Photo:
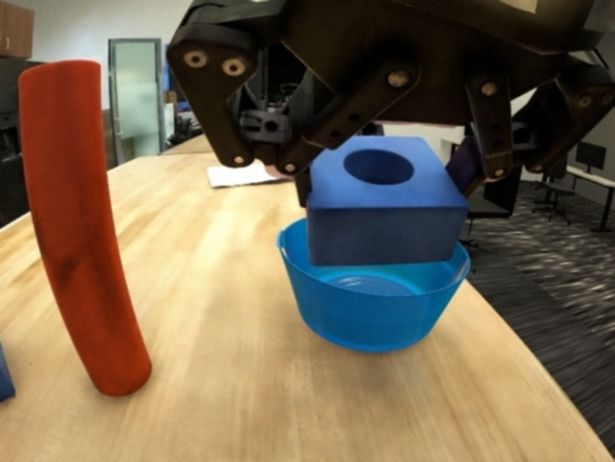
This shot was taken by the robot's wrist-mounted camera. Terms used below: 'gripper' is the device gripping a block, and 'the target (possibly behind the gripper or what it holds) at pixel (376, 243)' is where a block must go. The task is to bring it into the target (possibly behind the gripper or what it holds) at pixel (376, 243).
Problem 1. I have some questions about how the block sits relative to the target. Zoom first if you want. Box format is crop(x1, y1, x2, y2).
crop(170, 40, 520, 390)
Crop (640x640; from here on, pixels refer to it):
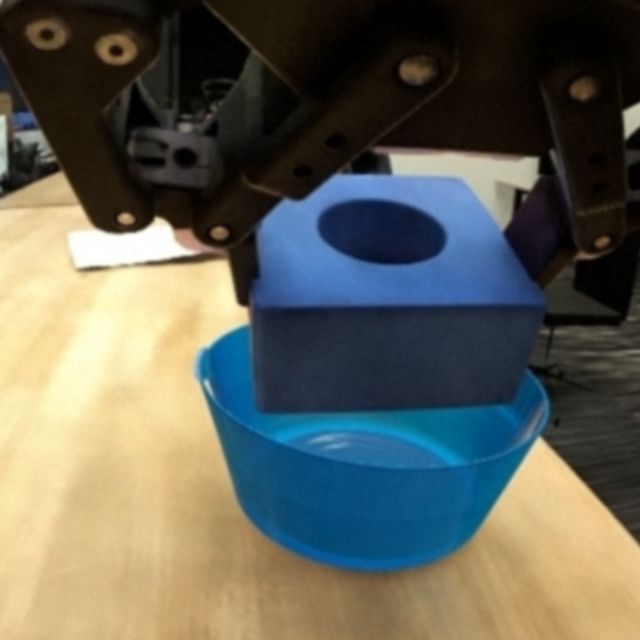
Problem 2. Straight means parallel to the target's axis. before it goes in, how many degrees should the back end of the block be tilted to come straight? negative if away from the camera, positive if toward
-18°
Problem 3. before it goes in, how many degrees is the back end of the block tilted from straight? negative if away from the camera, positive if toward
+18°
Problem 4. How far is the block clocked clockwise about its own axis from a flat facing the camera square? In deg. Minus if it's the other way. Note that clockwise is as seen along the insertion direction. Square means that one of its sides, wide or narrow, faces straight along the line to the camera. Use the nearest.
-14
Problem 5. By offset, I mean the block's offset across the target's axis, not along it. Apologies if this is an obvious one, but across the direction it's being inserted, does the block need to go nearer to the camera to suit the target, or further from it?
further
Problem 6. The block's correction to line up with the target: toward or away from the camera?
Away
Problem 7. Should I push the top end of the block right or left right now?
Left
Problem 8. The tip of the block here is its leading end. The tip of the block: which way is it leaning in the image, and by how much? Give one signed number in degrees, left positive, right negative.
2°
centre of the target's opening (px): [377, 371]
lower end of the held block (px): [368, 327]
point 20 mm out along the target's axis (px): [383, 315]
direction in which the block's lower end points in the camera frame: [0.02, 0.76, 0.65]
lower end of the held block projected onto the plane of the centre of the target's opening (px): [363, 373]
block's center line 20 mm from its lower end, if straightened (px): [373, 267]
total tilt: 18°
